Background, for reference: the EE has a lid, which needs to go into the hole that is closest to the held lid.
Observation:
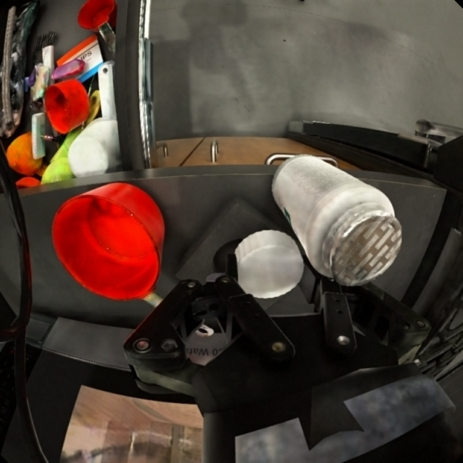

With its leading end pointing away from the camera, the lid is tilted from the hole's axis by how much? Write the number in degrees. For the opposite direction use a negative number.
-1
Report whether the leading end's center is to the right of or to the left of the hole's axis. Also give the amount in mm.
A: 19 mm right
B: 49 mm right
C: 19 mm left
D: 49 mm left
A
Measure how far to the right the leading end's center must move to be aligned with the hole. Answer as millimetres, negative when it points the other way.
-19
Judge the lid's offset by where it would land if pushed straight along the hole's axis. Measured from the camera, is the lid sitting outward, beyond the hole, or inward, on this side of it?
Inward
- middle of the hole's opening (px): [243, 264]
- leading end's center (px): [266, 258]
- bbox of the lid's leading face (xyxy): [233, 229, 298, 282]
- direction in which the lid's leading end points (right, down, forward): [-0.02, -0.50, 0.86]
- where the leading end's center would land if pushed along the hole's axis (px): [263, 249]
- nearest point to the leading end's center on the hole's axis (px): [244, 274]
